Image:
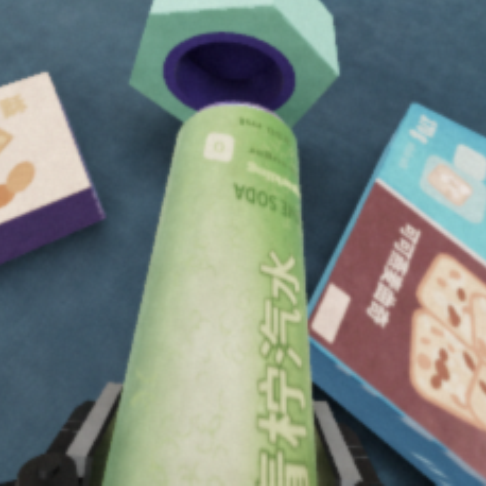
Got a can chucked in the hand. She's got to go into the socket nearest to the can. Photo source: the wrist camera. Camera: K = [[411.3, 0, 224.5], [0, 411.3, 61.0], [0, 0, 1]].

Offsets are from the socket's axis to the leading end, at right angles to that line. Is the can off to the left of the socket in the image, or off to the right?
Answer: It's off to the right.
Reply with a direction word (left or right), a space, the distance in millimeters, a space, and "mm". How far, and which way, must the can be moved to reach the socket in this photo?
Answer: left 7.7 mm
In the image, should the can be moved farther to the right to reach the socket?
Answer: No
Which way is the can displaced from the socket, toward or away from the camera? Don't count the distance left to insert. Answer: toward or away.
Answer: toward
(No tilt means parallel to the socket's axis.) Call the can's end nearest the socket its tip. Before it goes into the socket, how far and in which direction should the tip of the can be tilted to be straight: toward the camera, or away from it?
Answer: 6° toward the camera
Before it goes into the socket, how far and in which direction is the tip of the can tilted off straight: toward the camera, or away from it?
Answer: 6° away from the camera
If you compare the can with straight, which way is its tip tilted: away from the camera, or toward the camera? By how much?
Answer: Away from the camera, 6 degrees
